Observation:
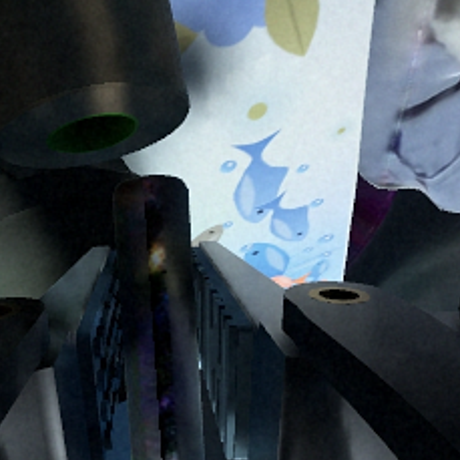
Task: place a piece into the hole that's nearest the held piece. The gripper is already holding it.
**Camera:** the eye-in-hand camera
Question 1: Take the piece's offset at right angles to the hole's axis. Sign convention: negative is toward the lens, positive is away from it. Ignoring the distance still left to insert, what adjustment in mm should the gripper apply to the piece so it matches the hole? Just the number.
-5
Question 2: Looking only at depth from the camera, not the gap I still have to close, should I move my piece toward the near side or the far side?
Toward the near side.
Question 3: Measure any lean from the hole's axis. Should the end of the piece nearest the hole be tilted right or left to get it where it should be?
left
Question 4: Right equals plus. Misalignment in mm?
10 mm
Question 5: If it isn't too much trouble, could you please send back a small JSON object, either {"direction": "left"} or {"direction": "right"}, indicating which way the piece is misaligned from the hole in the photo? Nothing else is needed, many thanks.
{"direction": "right"}
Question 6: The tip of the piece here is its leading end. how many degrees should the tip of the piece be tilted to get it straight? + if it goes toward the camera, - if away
+3.7°
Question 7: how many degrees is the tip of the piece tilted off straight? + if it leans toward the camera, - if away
-3.7°
